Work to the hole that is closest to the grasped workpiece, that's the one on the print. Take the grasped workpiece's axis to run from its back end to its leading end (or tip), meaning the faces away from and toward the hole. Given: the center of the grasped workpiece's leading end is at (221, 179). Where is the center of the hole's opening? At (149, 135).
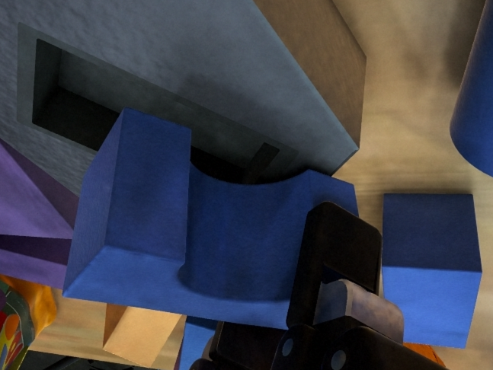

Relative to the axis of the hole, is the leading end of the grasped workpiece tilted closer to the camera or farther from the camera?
Closer
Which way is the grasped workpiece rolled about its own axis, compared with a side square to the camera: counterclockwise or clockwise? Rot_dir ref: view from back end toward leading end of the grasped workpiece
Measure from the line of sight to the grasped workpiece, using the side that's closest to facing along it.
Clockwise
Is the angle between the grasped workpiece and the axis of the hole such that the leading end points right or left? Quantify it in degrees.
Left, 15°
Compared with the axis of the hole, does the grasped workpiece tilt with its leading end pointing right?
No
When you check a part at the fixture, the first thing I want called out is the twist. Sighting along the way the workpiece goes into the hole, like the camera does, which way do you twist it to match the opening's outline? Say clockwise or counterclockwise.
counterclockwise
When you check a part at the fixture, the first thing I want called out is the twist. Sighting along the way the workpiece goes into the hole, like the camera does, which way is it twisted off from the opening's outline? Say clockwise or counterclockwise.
clockwise
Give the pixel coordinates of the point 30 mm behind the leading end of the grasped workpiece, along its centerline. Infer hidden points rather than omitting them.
(220, 273)
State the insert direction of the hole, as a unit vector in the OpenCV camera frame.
[0.22, -0.76, 0.61]
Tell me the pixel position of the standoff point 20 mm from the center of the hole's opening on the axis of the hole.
(126, 183)
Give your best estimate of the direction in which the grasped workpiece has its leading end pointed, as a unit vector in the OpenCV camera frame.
[0.00, -0.85, 0.52]
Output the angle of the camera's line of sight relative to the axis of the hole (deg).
51°
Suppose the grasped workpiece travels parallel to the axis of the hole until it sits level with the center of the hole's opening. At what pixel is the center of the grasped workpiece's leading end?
(228, 155)
